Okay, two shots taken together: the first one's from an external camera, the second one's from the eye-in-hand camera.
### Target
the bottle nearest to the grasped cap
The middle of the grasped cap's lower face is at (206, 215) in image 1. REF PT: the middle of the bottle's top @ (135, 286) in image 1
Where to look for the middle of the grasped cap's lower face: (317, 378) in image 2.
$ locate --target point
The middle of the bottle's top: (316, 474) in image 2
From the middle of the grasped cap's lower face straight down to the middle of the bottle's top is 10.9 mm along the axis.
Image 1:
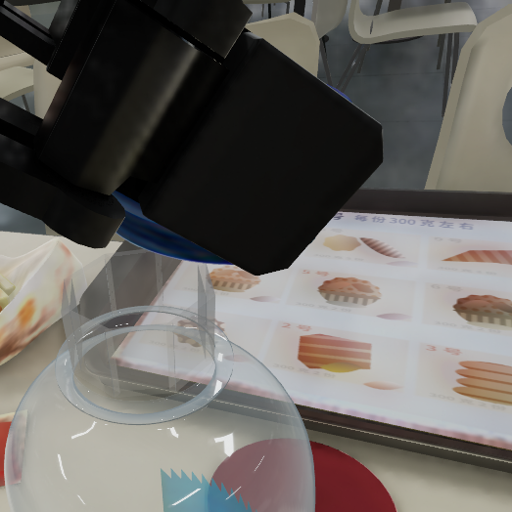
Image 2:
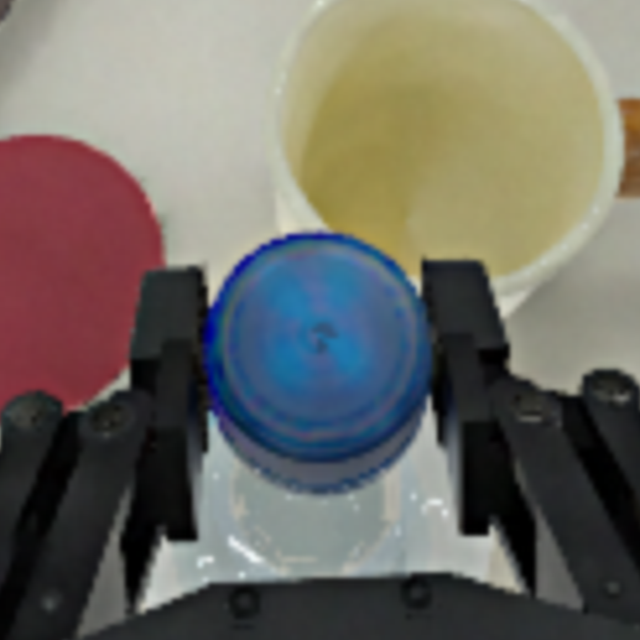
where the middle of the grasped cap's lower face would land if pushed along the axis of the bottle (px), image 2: (315, 390)
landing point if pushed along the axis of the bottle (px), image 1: (205, 277)
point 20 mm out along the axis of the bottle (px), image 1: (123, 166)
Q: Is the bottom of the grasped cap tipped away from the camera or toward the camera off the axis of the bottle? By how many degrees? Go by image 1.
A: toward, 2.4°
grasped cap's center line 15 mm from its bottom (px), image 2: (318, 340)
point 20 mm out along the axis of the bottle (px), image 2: (321, 460)
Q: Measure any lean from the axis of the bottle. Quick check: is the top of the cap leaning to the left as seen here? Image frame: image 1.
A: No.
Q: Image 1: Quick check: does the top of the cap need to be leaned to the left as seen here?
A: Yes.
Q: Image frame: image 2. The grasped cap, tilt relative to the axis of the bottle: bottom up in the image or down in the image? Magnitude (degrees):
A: down, 9.9°
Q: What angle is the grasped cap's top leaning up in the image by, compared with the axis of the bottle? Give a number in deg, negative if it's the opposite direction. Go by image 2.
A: 9.9
